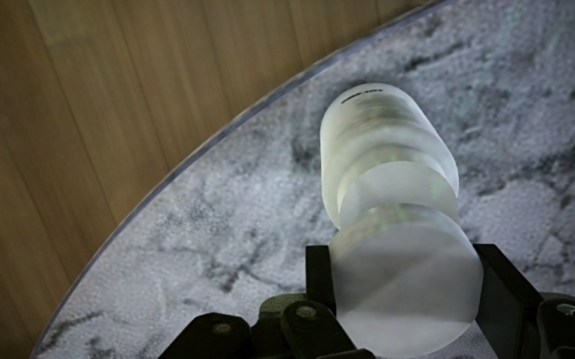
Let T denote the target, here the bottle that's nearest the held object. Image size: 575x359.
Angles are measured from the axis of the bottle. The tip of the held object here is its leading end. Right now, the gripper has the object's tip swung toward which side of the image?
Left
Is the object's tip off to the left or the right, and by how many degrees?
The left, 3°
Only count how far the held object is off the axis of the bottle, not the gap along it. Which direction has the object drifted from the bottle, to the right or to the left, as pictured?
It has drifted to the left.
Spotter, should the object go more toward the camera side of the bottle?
Yes
